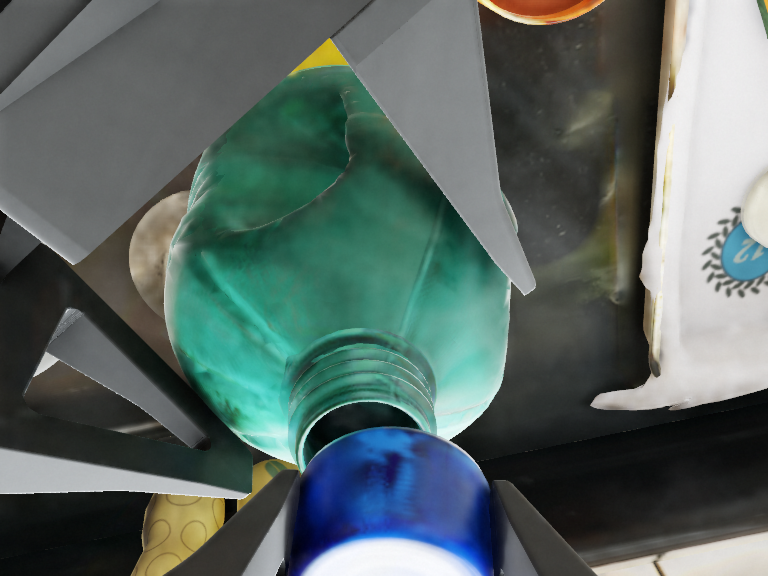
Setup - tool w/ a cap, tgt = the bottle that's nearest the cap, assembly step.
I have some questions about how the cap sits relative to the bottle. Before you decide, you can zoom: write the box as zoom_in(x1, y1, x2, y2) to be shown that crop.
zoom_in(140, 216, 500, 576)
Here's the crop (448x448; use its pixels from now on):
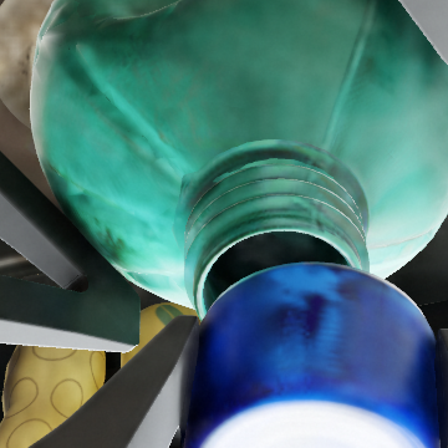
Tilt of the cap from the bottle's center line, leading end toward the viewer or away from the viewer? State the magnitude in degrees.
Toward, 3 degrees
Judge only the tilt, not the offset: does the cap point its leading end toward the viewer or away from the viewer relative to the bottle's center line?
Toward
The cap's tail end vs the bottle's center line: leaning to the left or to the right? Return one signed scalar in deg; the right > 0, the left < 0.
-8
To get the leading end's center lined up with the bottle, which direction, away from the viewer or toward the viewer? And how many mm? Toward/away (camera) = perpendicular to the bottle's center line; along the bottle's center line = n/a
Toward, 0.6 mm
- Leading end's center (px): (315, 350)
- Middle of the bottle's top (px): (279, 295)
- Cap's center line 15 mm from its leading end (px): (312, 441)
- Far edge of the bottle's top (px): (287, 359)
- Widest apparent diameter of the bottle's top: 173 px
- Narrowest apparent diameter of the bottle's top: 135 px
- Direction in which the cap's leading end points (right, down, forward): [0.04, -0.50, 0.87]
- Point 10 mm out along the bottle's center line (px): (284, 341)
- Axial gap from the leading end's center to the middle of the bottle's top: 12.0 mm
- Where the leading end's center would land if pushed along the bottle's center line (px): (308, 294)
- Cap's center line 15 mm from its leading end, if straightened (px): (327, 436)
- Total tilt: 8 degrees
